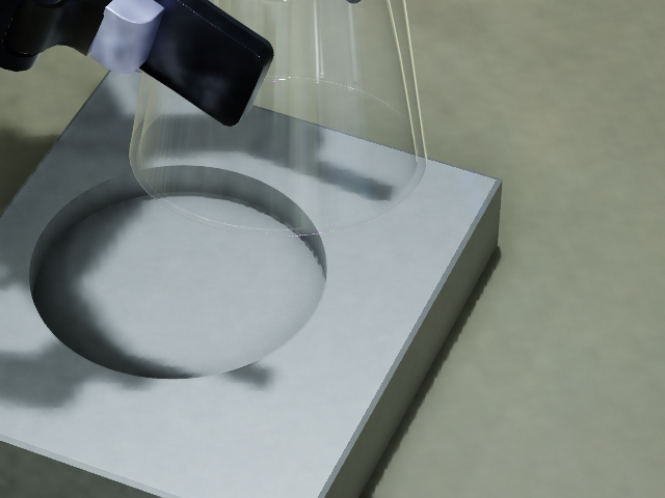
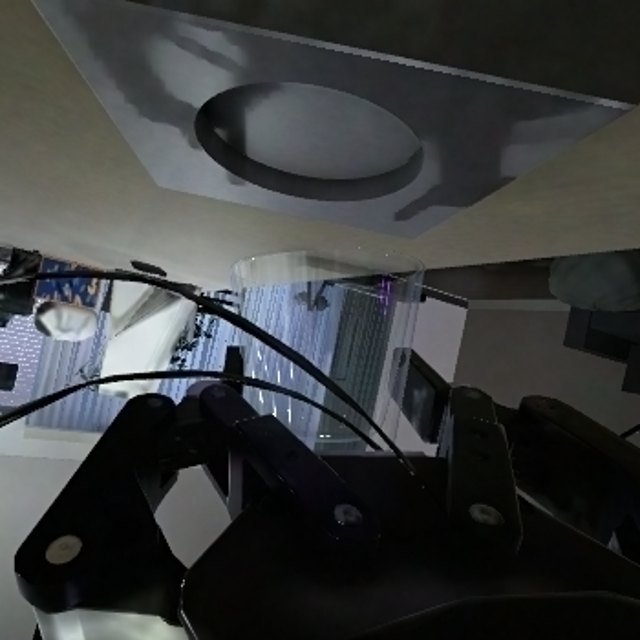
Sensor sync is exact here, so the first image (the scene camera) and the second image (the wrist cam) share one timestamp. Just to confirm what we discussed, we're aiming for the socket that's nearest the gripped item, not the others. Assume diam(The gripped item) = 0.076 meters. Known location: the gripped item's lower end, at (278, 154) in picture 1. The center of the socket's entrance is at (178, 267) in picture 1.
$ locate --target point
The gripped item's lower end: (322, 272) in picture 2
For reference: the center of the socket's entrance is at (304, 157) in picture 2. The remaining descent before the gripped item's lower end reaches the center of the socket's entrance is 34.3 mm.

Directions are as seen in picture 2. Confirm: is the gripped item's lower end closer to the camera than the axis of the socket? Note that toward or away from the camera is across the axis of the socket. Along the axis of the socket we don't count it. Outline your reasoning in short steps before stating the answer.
Picture 2: leading end at (322, 272), socket at (304, 157)
Picture 1: leading end at (278, 154), socket at (178, 267)
Let g be the gap along the axis, d the offset away from picture 2's camera, and s the offset to the right in picture 2
s ≈ 15.6 mm
In picture 2 it looks 40.4 mm out along the axis: 0.91 g + 0.42 d - 0.02 s = 40.4
In picture 1 it looks 27.2 mm across the axis (right is positive): 0.92 d + 0.4 s = 27.2
Solving: g = 34.2 mm, d = 22.8 mm
Answer: No

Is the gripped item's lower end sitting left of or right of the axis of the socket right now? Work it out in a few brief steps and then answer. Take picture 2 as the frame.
Leading end at (322, 272), socket at (304, 157)
Gap along the axis ≈ 34.3 mm
Pushed straight in, it lands at (340, 189)
Its miss has a component of 41.2 px right
Scale that way ≈ 2.65 px/mm
Offset = 41.2 / 2.65 = 15.5 mm
Answer: Right

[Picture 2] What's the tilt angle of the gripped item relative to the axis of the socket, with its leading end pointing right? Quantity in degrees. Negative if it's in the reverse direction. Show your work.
Leading end at (322, 272)
50 mm back along its center line: (321, 396)
If it were straight, that would be at (297, 393)
The difference has a component of 23.5 px right
At about 2.52 px/mm, that's 23.5 / 2.52 = 9.3 mm
Its rear end leans asin(9.3 / 50) = 11° that way, so its leading end points left
Answer: -11

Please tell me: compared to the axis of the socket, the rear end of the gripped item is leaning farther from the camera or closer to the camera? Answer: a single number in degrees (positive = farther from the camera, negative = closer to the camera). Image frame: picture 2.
-3

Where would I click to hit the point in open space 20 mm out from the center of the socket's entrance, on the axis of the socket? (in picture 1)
(175, 213)

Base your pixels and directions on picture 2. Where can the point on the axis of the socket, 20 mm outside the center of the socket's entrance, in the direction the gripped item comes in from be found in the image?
(293, 212)

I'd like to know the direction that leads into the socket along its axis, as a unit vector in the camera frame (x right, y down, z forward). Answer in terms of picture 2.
[0.21, -0.98, 0.01]

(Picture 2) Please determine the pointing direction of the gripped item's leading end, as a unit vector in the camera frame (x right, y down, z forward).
[0.02, -1.00, 0.07]

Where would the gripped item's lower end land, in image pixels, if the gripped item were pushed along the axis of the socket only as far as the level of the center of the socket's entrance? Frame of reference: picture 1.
(279, 248)

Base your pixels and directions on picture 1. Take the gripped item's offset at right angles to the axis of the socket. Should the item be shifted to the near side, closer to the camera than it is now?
Yes
